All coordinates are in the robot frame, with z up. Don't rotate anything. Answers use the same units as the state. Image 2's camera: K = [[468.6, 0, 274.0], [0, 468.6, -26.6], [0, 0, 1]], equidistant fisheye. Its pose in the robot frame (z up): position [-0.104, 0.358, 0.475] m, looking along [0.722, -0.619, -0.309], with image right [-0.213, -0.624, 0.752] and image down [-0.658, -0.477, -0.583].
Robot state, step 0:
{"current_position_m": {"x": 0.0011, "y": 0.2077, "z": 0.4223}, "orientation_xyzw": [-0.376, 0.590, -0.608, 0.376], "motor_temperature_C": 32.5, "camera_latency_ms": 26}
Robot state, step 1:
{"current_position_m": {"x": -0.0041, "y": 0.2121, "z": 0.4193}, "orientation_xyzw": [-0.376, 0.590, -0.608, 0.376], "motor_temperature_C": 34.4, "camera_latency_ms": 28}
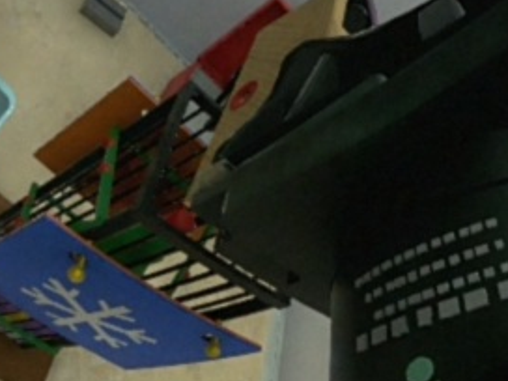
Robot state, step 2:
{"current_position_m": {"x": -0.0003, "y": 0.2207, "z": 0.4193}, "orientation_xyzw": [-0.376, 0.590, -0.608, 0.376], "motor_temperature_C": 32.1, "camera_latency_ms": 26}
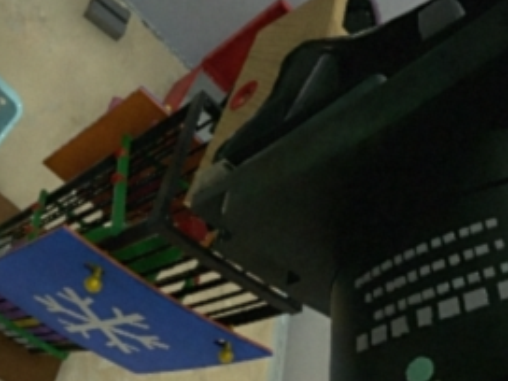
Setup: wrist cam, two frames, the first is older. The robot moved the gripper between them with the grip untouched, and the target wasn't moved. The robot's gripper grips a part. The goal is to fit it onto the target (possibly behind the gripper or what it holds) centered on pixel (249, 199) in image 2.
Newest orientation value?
[-0.376, 0.590, -0.608, 0.376]
